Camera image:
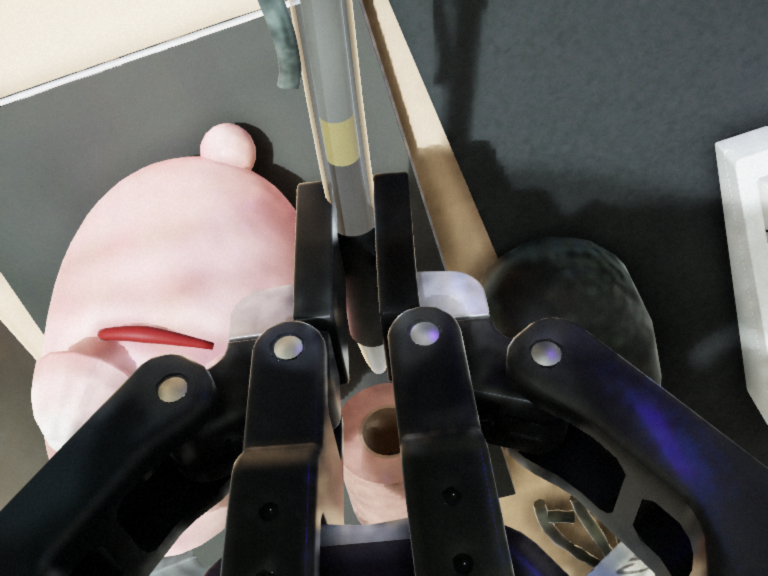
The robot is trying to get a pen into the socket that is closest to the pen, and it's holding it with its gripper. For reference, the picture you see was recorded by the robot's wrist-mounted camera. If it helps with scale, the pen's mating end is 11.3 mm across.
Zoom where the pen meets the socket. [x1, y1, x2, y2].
[300, 280, 540, 520]
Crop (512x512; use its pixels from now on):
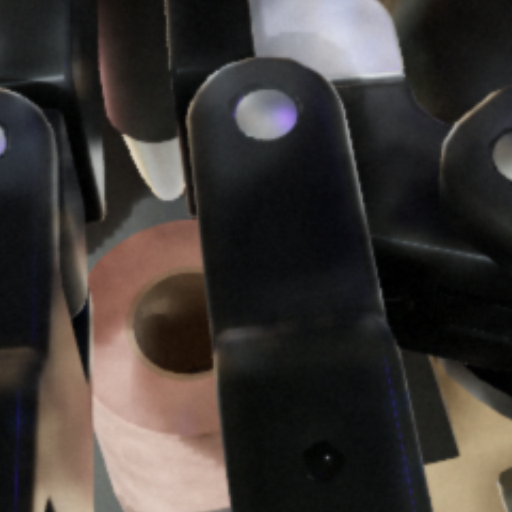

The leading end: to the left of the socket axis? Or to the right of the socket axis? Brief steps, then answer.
Leading end at [168, 188], socket at [189, 322]
Gap along the axis ≈ 30.8 mm
Pushed straight in, it lands at [192, 311]
Its miss has a component of 4.5 px to the right
Scale that way ≈ 7.35 px/mm
Offset = 4.5 / 7.35 = 0.6 mm
Final answer: right

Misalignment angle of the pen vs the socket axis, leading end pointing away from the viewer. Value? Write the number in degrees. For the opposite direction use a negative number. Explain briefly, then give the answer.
Leading end at [168, 188]
30 mm back along its center line: [145, 34]
If it were straight, that would be at [139, 35]
The difference has a component of 0.1 px toward the viewer
At about 7.21 px/mm, that's 0.1 / 7.21 = 0.0 mm
Its back end leans asin(0.0 / 30) = 0° that way
Final answer: 0

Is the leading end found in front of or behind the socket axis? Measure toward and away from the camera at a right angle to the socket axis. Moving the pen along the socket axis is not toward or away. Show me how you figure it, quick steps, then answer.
Leading end at [168, 188], socket at [189, 322]
Gap along the axis ≈ 30.8 mm
Pushed straight in, it lands at [192, 311]
Its miss has a component of 10.0 px away from the viewer
Scale that way ≈ 6.52 px/mm
Offset = 10.0 / 6.52 = 1.5 mm
Final answer: behind

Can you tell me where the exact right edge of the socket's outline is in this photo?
[245, 310]

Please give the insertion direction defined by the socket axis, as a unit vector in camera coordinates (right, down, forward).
[0.10, 0.63, 0.77]

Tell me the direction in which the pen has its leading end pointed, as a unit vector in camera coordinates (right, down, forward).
[0.08, 0.63, 0.77]

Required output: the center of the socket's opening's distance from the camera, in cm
22.5 cm
